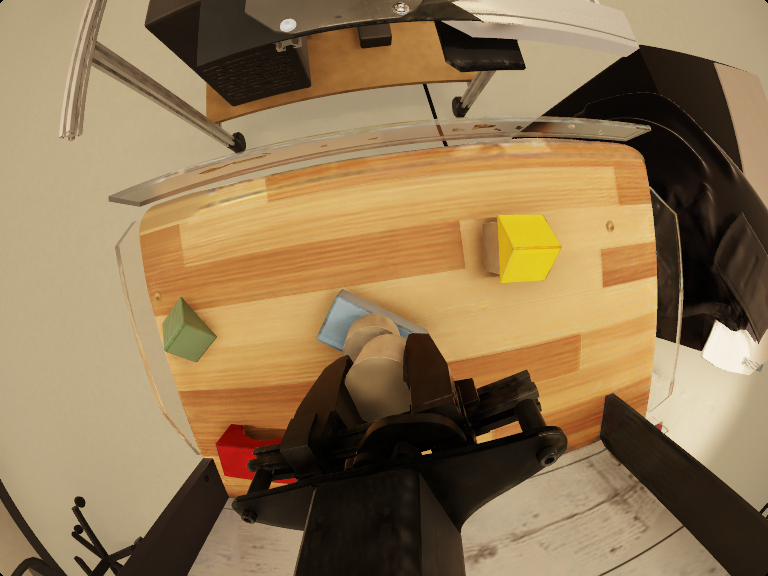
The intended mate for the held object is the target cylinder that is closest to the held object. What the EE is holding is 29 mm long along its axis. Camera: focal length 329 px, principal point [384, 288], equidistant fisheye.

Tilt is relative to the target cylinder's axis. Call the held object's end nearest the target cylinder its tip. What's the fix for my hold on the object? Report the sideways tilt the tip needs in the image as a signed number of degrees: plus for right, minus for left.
-9.1°

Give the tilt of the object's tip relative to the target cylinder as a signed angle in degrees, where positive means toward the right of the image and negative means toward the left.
+9.1°

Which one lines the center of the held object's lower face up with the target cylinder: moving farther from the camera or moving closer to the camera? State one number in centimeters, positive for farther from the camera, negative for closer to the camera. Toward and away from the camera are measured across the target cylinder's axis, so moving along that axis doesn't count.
-0.21

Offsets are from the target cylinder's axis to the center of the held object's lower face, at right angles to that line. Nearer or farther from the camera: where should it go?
nearer

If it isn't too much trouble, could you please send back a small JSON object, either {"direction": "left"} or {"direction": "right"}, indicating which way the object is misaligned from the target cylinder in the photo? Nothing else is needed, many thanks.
{"direction": "right"}

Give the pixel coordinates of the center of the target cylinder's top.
[373, 356]

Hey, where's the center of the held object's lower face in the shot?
[390, 364]

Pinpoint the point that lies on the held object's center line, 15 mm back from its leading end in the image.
[386, 377]

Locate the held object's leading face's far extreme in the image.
[391, 392]

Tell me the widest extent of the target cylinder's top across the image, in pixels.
62

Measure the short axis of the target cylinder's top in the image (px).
58

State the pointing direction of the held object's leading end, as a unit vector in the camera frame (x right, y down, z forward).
[0.14, -0.14, 0.98]

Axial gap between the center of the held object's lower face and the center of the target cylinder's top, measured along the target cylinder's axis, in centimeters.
0.56 cm

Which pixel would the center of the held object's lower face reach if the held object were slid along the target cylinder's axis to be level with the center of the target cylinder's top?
[390, 360]

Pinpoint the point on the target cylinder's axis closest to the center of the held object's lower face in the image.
[373, 360]

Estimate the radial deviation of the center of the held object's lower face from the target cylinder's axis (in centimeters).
0.80
